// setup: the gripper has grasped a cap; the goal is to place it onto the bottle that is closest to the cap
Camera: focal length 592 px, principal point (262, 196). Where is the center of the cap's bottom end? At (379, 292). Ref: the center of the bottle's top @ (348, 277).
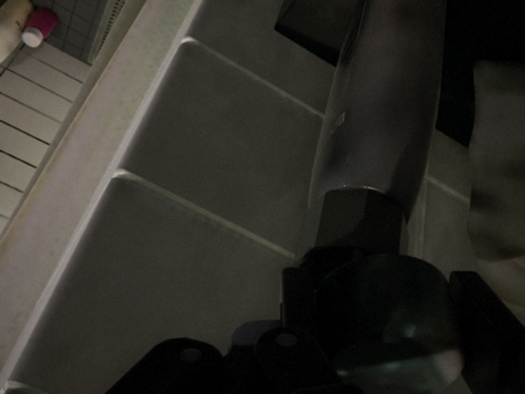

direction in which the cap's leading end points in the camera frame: [0.00, -0.72, 0.69]
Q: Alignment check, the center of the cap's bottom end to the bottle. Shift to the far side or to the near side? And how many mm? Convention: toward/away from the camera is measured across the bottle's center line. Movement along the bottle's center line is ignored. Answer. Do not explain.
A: 3.8 mm to the far side
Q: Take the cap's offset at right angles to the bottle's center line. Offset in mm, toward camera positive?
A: 3.8 mm
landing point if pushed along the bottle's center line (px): (381, 275)
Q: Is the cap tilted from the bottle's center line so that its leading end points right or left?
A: left
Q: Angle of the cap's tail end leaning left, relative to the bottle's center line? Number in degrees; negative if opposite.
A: -13
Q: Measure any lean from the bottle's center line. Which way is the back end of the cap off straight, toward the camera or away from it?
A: Toward the camera, by 4°.
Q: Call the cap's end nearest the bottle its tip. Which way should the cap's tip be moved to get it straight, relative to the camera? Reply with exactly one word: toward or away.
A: toward
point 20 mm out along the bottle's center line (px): (338, 342)
